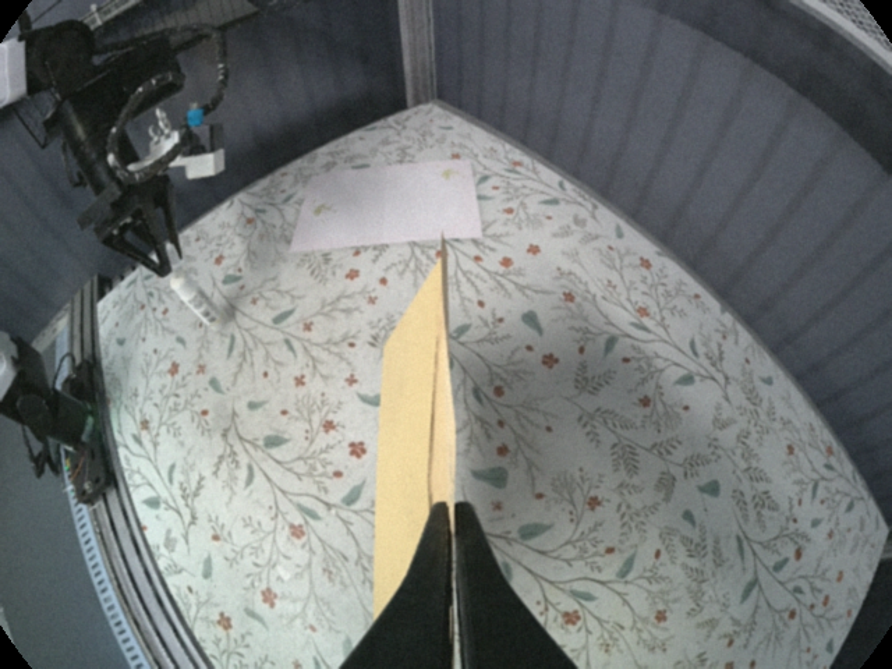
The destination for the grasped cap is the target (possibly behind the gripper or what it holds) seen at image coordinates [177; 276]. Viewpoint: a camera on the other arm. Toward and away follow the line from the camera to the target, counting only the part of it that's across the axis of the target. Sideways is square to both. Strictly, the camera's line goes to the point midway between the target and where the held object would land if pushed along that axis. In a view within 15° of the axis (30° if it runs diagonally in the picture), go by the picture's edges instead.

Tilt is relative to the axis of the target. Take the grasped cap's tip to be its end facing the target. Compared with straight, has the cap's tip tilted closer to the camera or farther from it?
Closer to the camera.

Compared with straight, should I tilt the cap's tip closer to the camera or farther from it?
Farther from the camera.

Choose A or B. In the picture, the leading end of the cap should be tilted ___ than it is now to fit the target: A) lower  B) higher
B
